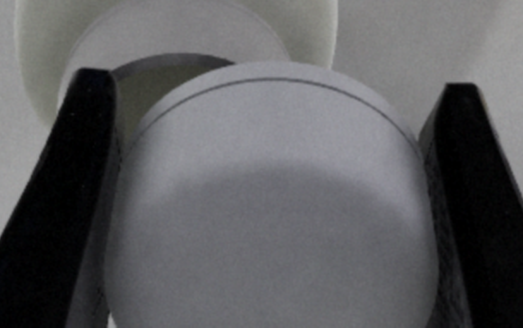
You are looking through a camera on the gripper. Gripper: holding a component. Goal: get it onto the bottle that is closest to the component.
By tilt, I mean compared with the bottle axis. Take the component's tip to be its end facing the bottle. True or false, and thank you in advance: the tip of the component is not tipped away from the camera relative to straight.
True
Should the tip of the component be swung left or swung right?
It should be swung left.
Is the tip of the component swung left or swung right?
It's swung right.
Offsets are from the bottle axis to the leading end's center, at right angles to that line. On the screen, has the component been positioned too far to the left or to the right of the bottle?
It has been positioned too far to the right.
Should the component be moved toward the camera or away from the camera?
toward the camera
